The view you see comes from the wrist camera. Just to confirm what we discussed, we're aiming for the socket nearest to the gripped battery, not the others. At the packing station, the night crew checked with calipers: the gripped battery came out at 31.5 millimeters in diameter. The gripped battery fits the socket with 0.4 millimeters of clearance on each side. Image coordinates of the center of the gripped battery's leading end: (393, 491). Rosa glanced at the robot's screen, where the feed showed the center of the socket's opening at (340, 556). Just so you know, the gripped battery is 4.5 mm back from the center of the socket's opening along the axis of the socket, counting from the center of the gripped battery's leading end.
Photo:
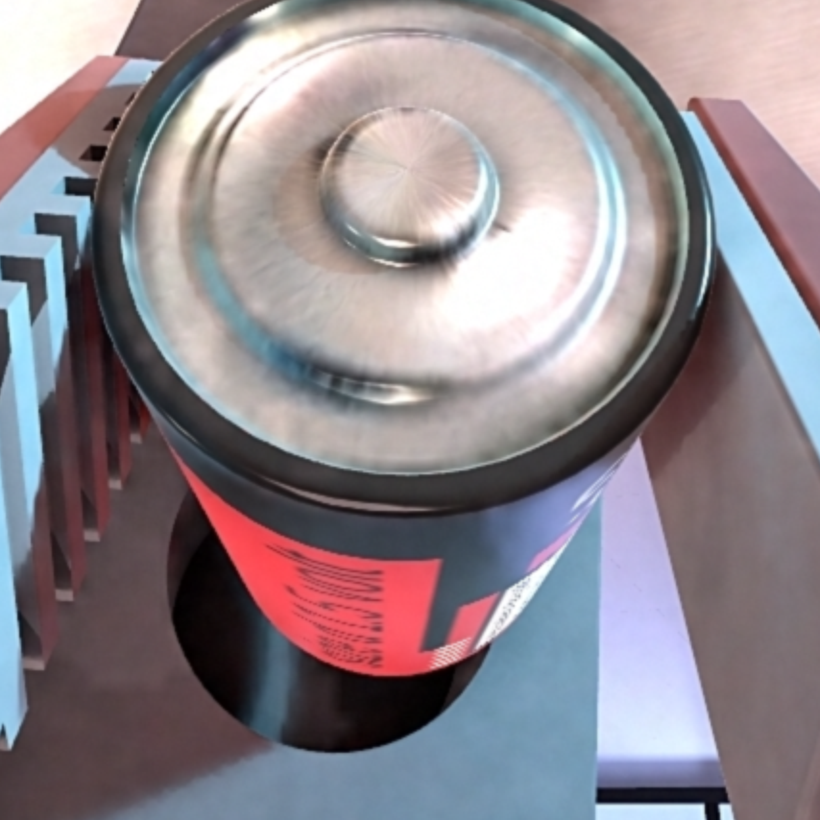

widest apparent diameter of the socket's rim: 355 px
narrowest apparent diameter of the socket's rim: 336 px
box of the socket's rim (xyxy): [167, 398, 503, 752]
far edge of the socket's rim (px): (395, 409)
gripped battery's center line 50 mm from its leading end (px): (404, 255)
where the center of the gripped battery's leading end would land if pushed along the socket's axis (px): (386, 508)
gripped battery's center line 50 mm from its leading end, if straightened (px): (515, 182)
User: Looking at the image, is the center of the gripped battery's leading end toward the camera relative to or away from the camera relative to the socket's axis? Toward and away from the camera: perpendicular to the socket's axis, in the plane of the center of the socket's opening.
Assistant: away
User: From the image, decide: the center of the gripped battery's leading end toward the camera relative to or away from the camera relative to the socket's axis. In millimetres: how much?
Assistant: away, 6.0 mm
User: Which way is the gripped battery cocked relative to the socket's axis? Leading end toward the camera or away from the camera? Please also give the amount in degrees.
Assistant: away, 8°
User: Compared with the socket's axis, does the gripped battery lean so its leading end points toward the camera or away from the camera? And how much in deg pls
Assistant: away, 8°
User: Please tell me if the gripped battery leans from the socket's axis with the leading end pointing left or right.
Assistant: right
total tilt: 10°
